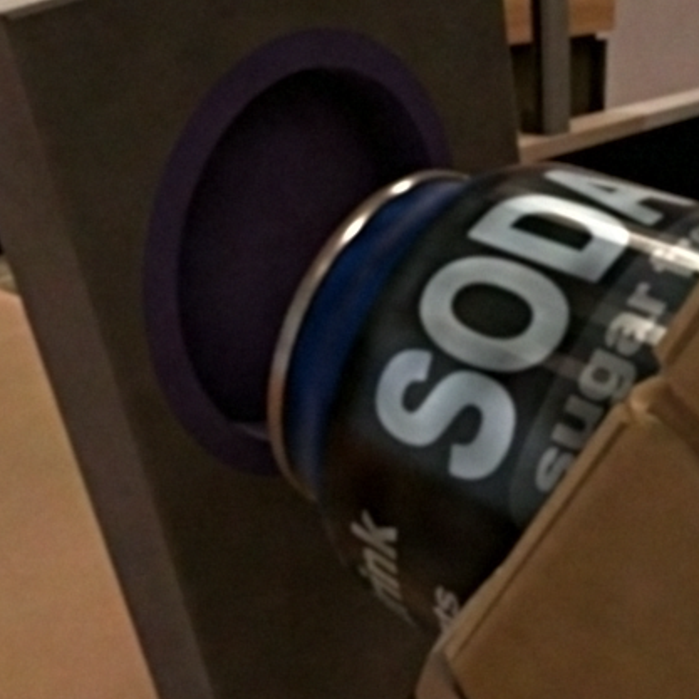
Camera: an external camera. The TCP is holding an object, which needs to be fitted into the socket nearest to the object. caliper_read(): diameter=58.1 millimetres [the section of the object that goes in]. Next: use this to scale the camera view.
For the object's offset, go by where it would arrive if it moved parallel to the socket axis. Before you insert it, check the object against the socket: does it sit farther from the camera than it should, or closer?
Farther

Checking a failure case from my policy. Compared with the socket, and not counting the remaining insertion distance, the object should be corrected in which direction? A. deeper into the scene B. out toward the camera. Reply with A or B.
B

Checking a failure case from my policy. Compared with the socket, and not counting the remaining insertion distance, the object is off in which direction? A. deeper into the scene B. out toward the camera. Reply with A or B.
A

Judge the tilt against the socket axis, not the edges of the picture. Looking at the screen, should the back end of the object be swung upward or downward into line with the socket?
upward

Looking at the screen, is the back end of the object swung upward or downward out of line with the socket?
downward

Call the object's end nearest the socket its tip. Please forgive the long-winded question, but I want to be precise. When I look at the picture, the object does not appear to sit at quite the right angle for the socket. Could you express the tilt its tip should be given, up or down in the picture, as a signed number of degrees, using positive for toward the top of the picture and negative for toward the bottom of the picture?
-8.9°

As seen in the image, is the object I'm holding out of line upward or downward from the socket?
downward

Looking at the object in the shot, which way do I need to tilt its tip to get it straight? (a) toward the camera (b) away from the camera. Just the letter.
b
